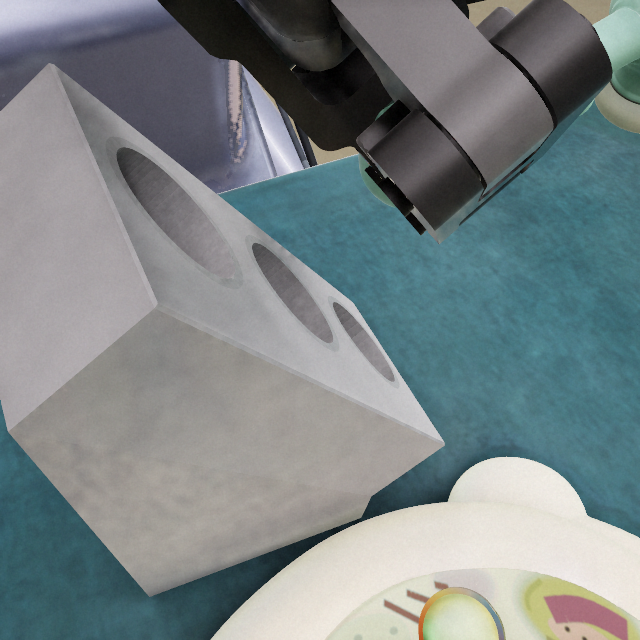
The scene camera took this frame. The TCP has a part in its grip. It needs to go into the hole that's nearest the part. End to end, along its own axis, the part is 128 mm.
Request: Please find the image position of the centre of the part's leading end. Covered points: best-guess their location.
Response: (365, 182)
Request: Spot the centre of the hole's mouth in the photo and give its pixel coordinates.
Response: (293, 292)
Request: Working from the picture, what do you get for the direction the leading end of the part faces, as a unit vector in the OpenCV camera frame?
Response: [-0.86, 0.49, -0.11]
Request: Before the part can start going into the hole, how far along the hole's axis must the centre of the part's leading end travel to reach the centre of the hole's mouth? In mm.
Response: 34 mm
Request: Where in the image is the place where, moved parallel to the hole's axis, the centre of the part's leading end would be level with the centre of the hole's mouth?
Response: (272, 258)
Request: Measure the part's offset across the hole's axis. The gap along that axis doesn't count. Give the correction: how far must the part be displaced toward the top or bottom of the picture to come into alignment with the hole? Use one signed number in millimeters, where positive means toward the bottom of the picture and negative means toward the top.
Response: +11 mm
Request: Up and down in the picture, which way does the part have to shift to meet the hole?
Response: Down
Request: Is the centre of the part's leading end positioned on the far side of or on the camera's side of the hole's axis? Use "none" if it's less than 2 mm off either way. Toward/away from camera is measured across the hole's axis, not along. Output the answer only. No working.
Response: Far side
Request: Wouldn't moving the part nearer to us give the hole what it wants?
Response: Yes
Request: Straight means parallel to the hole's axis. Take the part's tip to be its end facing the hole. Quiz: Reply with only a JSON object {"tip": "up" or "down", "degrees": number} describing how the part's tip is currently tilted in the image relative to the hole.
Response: {"tip": "up", "degrees": 10}
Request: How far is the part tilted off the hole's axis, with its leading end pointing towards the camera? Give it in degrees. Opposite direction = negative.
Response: 17
